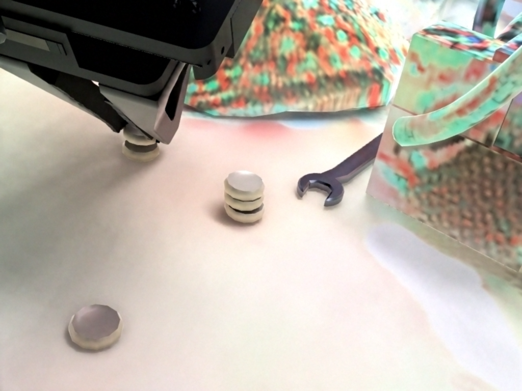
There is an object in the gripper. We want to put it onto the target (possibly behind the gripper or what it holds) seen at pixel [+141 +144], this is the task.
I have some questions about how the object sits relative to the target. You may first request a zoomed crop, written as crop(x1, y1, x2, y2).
crop(90, 90, 190, 190)
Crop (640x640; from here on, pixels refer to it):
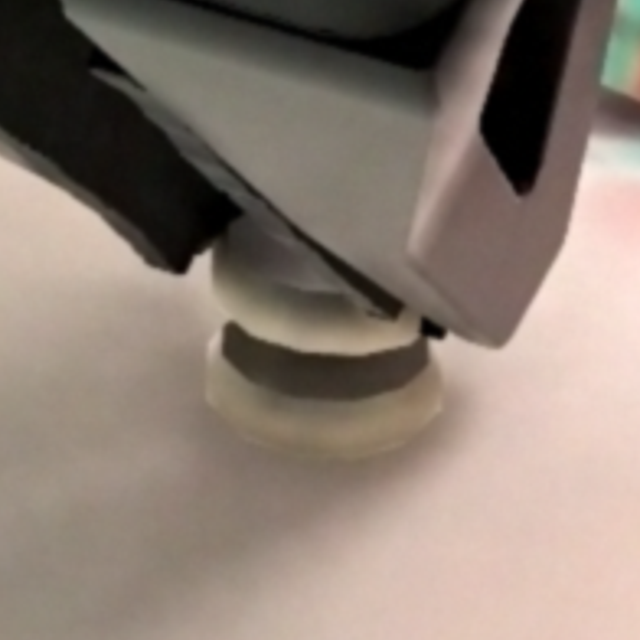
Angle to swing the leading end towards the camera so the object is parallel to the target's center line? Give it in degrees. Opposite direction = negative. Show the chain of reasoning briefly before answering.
If it were straight, the object would be seen about 59° from end-on
It's seen about 62° from end-on
Its upper end leans 62 - 59 = 3° away from the camera, so its leading end points towards the camera
=> -3
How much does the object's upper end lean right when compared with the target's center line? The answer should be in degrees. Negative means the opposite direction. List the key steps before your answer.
Leading end at (328,303)
10 mm back along its center line: (338,170)
If it were straight, that would be at (334,174)
The difference has a component of 3.8 px right
At about 15.25 px/mm, that's 3.8 / 15.25 = 0.2 mm
Its upper end leans asin(0.2 / 10) = 1° that way, so its leading end points left
=> +1
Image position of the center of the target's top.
(326,345)
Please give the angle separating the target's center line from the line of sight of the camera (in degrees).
58°
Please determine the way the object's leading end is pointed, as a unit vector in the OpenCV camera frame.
[-0.16, 0.84, 0.52]
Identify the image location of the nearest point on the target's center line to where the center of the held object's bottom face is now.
(327,304)
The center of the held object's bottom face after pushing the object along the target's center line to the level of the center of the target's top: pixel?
(327,344)
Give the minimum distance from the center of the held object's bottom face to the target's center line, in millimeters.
0.2 mm
